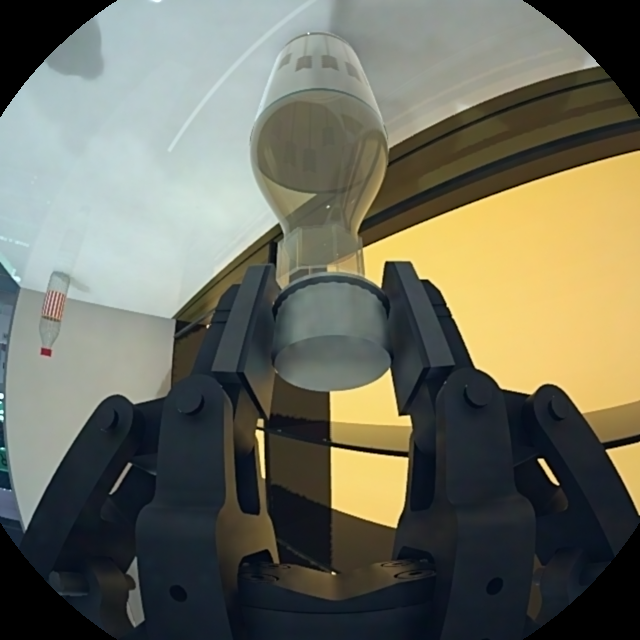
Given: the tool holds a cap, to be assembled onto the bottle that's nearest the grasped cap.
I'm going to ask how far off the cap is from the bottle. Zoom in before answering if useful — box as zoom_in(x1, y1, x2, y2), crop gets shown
zoom_in(240, 230, 440, 430)
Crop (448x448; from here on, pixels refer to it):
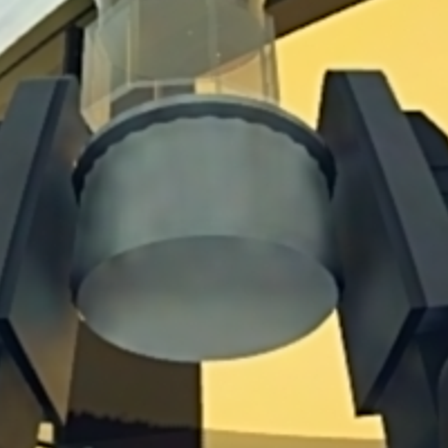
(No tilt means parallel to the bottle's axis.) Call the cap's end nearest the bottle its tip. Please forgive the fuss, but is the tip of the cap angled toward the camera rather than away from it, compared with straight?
No
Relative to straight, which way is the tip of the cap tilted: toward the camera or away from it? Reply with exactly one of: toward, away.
away
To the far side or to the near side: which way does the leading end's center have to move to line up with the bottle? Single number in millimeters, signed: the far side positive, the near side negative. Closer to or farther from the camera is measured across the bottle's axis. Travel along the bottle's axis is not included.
0
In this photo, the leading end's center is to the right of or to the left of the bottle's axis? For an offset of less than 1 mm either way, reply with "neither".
Right
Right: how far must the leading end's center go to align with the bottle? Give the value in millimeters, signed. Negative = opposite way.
-2
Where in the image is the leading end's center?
(204, 194)
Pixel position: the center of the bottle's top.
(183, 122)
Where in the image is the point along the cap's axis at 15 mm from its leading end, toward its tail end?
(207, 301)
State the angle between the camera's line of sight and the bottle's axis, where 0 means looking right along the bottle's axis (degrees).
67 degrees
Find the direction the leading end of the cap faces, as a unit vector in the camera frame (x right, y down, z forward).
[0.00, -0.78, 0.63]
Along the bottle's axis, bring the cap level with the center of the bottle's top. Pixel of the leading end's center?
(202, 121)
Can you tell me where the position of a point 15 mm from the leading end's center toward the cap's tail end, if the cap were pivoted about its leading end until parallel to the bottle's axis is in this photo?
(207, 316)
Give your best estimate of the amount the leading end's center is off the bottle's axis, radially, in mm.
3 mm
